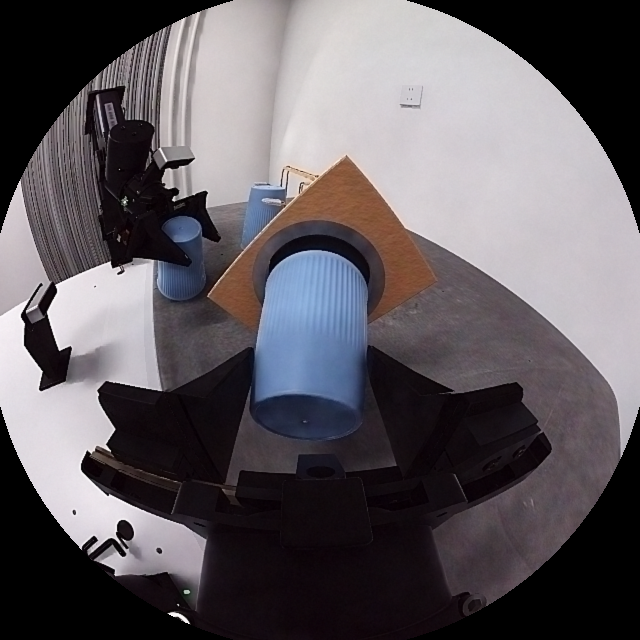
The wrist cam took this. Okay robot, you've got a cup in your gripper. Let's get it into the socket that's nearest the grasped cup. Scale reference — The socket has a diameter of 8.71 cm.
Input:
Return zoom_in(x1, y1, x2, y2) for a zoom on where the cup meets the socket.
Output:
zoom_in(190, 170, 520, 500)
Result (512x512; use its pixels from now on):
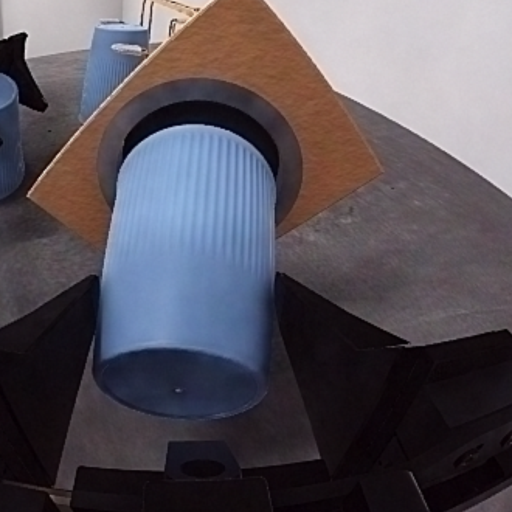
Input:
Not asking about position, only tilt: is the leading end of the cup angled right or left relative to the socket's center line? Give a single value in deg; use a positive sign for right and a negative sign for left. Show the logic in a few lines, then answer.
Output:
Leading end at (195, 197)
50 mm back along its center line: (189, 265)
If it were straight, that would be at (190, 266)
The difference has a component of 0.6 px left
At about 2.38 px/mm, that's 0.6 / 2.38 = 0.3 mm
Its rear end leans asin(0.3 / 50) = 0° that way
Answer: 0
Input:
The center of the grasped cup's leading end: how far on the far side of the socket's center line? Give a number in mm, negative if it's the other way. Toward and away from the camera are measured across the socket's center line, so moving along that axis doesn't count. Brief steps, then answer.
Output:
Leading end at (195, 197), socket at (198, 179)
Gap along the axis ≈ 3.2 mm
Pushed straight in, it lands at (196, 194)
Its miss has a component of 14.8 px farther from the camera
Scale that way ≈ 1.58 px/mm
Offset = 14.8 / 1.58 = 9.4 mm
Answer: 9.4
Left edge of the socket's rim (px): (116, 173)
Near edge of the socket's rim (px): (205, 100)
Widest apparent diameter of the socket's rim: 166 px
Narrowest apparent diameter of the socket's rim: 141 px
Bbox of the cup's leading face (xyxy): [117, 123, 275, 255]
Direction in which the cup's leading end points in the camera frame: [0.04, -0.64, 0.76]
